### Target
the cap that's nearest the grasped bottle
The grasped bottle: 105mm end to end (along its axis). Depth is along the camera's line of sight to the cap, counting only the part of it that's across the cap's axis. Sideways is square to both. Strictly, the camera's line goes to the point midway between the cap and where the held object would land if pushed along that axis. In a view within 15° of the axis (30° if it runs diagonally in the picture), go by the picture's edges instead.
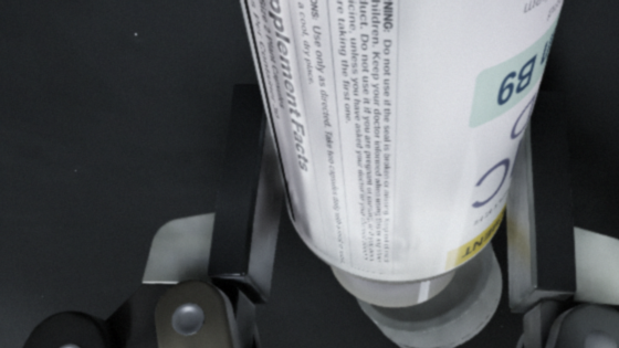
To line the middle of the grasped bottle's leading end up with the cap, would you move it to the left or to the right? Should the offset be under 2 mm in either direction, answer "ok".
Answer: Right
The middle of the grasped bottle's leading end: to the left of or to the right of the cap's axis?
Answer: Left
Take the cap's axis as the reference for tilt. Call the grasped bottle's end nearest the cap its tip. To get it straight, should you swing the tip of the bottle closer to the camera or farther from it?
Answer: closer
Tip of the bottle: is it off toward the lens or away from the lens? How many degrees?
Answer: Away from the lens, 11°
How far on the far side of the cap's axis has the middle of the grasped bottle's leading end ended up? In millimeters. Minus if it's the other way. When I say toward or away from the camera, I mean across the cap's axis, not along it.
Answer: 2.5
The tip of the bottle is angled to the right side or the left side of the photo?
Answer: It is angled to the left side.
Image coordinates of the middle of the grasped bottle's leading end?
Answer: (393, 247)
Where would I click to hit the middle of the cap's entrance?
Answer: (419, 263)
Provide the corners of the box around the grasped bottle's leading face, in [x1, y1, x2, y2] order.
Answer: [328, 195, 459, 307]
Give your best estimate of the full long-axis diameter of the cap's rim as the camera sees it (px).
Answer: 128
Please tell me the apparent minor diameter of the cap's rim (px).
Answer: 105
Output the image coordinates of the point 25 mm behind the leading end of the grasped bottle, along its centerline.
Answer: (394, 190)
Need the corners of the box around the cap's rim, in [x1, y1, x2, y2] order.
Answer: [359, 211, 483, 322]
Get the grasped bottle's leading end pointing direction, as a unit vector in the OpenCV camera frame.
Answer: [0.05, 0.60, 0.80]
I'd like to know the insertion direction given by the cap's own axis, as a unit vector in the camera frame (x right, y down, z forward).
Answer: [0.39, 0.59, 0.71]
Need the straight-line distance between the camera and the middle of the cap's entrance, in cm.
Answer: 16.2 cm
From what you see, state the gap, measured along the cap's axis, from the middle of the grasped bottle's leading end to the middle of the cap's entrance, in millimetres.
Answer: 8.6
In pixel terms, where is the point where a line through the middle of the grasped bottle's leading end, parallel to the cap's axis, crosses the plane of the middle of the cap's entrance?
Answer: (403, 264)
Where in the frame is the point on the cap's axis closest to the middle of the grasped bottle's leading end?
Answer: (409, 246)
